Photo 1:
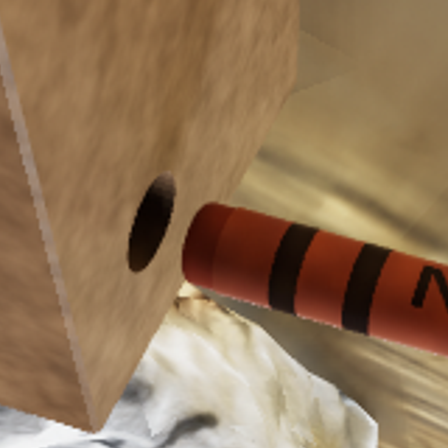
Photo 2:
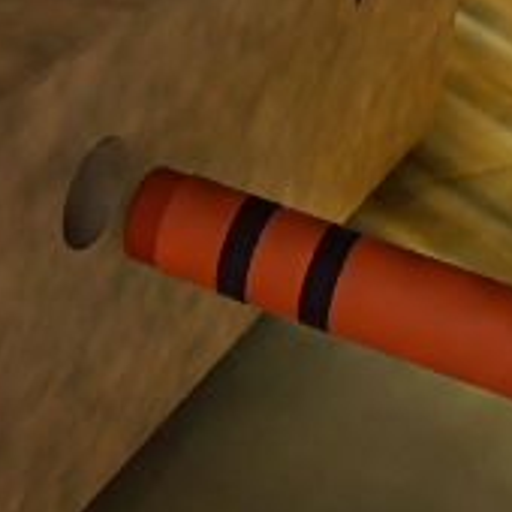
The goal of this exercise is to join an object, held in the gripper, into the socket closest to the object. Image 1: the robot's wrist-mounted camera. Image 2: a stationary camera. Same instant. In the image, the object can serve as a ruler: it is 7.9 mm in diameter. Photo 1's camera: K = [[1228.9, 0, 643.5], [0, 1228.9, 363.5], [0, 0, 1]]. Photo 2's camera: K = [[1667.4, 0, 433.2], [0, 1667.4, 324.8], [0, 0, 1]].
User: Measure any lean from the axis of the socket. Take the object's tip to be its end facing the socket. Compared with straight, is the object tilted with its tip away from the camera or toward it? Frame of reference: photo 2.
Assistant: It's tilted with its tip toward the camera.
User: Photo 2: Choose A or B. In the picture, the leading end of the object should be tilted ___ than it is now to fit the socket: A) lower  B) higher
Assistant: B
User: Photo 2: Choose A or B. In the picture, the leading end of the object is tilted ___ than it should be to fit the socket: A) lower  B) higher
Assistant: A
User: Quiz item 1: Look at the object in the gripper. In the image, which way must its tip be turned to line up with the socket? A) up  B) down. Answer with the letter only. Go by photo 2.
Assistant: A
